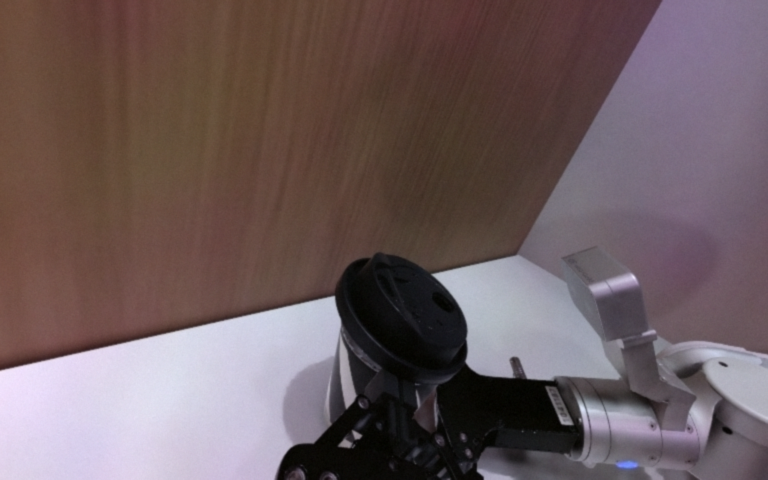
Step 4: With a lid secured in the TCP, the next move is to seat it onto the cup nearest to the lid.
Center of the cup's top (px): (399, 330)
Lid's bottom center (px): (399, 316)
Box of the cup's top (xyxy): [341, 293, 456, 383]
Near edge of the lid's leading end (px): (376, 364)
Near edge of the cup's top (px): (381, 372)
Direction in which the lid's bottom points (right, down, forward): [-0.51, 0.76, 0.40]

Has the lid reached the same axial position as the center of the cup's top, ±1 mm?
No
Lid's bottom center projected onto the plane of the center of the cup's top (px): (385, 347)

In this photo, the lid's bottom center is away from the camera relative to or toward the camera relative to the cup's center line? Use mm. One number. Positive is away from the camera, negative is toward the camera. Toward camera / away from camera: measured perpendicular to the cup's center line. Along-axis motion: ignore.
-23.2

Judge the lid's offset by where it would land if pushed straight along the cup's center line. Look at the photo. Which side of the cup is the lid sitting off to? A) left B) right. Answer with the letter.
A

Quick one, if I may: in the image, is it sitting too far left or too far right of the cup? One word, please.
left

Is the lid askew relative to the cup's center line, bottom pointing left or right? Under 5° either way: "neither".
Left
